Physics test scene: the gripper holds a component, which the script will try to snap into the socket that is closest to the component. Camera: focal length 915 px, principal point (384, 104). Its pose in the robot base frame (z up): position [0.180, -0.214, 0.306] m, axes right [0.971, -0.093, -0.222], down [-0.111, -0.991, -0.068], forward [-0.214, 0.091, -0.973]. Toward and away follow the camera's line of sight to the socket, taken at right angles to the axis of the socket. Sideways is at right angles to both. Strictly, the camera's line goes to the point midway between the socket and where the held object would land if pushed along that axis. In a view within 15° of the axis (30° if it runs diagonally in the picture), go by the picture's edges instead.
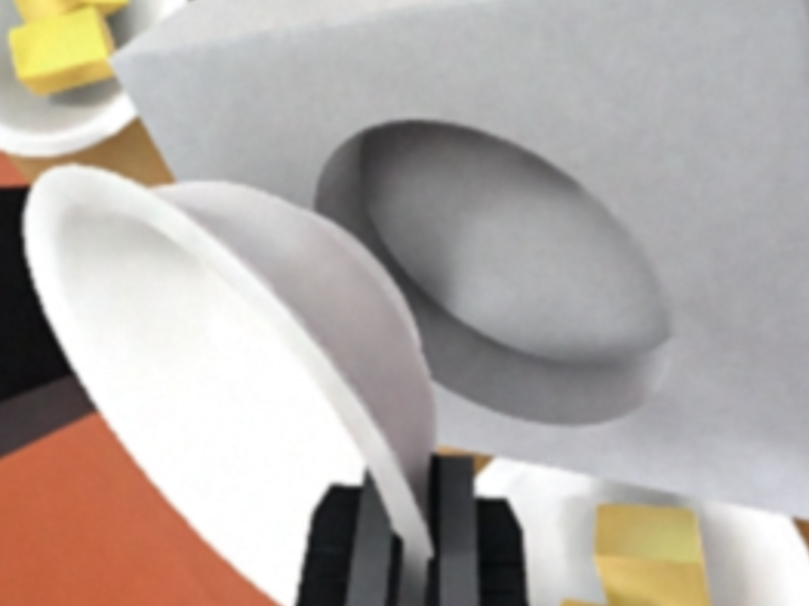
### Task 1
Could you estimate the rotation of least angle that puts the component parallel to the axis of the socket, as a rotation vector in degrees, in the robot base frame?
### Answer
[3, 6, 6]
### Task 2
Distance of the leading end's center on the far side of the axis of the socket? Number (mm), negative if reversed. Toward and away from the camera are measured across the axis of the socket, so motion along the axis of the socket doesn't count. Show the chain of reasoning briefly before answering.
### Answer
Leading end at (335, 298), socket at (476, 283)
Gap along the axis ≈ 12.3 mm
Pushed straight in, it lands at (369, 257)
Its miss has a component of 43.8 px to the far side
Scale that way ≈ 3.14 px/mm
Offset = 43.8 / 3.14 = 13.9 mm
Final answer: 13.9
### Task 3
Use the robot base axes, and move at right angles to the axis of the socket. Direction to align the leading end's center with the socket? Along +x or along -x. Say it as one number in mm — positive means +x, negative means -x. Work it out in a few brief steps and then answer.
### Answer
Move right ≈ 19.4 mm, along [0.74, -0.67, -0.08]
Move to the far side ≈ -14.0 mm, along [-0.54, -0.51, -0.67]
x: 19.4 × 0.74 + -14.0 × -0.54 = 21.9 mm
Final answer: 21.9
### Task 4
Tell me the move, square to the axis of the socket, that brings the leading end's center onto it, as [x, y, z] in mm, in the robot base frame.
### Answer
[21.9, -5.8, 7.7]
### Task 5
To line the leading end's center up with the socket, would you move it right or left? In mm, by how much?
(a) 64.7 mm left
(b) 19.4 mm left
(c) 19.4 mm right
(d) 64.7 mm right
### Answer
c
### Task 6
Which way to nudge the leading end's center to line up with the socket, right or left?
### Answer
Right
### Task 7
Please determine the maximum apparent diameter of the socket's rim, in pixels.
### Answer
402 px
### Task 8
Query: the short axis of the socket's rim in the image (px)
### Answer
245 px
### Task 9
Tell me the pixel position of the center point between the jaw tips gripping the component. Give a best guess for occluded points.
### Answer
(416, 528)
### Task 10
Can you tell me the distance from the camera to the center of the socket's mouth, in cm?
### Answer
17.3 cm
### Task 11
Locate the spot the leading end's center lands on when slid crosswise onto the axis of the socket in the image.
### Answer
(445, 330)
